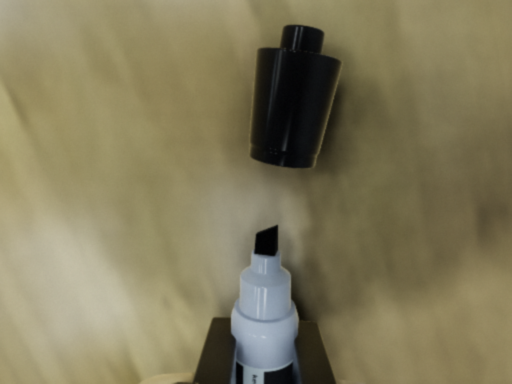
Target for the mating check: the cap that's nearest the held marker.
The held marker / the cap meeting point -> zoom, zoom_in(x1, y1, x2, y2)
zoom_in(200, 104, 480, 384)
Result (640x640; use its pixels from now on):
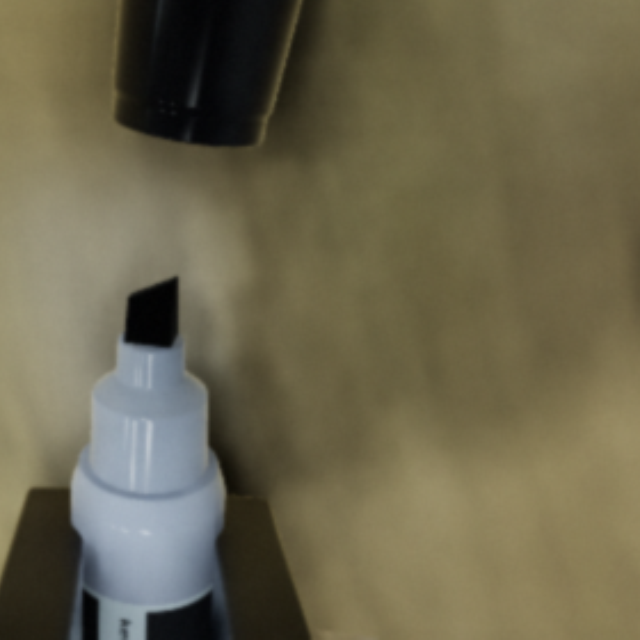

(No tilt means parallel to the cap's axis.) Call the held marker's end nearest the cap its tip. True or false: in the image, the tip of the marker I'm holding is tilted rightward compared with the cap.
False

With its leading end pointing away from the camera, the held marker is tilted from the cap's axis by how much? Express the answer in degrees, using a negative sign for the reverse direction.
-1

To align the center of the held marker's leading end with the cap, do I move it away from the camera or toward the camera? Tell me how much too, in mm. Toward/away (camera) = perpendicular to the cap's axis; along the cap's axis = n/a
3 mm away

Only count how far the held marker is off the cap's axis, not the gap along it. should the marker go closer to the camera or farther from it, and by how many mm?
farther from the camera, 3 mm

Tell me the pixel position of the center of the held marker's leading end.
(161, 276)

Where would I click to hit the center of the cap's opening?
(186, 130)

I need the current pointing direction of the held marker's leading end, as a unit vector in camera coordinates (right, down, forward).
[0.02, -0.97, -0.25]

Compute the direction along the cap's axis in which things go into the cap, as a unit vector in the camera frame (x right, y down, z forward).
[0.15, -0.96, -0.25]

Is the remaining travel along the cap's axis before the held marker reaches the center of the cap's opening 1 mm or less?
No

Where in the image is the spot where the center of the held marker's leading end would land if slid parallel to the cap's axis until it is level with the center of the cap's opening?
(186, 135)
